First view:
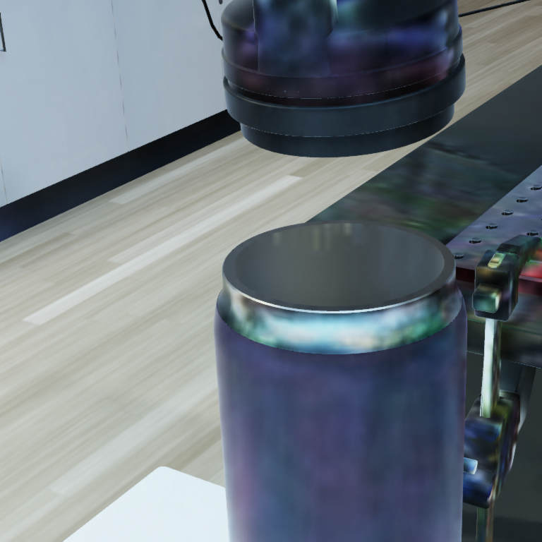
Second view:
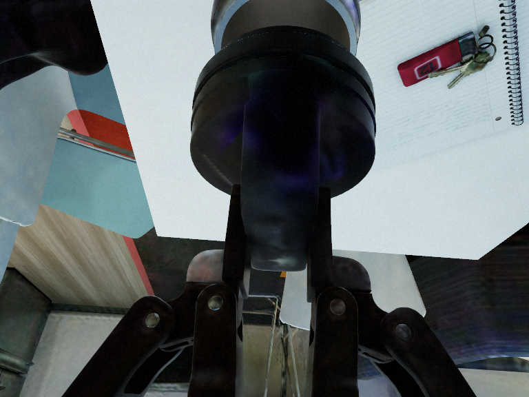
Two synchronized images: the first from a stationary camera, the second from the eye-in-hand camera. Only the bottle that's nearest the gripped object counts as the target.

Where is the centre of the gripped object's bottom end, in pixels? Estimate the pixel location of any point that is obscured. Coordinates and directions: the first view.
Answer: [346, 115]

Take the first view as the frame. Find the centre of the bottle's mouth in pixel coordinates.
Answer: [338, 261]

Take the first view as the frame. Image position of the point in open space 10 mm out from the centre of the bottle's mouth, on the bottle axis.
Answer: [337, 233]

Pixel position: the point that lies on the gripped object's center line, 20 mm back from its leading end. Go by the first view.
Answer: [341, 56]

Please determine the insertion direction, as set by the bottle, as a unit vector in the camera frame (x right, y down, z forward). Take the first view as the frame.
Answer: [0.05, 0.92, 0.40]

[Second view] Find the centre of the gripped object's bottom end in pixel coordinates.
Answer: [283, 94]

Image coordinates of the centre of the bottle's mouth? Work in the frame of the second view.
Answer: [285, 54]

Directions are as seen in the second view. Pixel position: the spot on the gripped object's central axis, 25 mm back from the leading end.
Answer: [282, 138]

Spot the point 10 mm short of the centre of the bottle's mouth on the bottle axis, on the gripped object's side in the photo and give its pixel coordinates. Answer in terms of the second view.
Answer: [285, 66]

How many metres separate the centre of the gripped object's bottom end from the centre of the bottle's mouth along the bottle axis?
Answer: 0.0466 m

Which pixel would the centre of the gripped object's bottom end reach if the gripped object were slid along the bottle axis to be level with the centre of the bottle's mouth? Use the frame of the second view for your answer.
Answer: [283, 34]

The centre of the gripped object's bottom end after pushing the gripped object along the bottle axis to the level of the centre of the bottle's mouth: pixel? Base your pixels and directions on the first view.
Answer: [349, 247]

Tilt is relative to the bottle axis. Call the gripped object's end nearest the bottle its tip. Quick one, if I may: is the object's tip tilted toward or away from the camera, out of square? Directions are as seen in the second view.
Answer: Toward

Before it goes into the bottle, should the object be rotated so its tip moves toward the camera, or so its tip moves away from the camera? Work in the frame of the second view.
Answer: It should be rotated so its tip moves away from the camera.

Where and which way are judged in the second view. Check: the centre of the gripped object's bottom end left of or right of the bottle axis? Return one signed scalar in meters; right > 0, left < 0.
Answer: -0.0008

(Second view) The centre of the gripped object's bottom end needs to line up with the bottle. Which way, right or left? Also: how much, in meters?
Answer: 0.0008 m right

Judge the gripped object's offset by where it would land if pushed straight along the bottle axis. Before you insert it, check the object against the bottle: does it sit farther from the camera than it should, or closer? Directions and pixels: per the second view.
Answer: Closer

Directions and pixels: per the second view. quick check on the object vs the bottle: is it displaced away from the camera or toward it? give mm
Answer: toward the camera, 12.1 mm

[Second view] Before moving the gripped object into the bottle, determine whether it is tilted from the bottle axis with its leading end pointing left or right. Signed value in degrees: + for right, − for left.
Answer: +1

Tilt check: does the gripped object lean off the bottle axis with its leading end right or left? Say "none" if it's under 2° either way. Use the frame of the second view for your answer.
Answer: none

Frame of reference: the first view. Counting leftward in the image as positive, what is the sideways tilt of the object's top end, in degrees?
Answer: 3°

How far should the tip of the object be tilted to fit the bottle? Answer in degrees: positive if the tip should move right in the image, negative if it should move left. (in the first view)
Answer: -3°
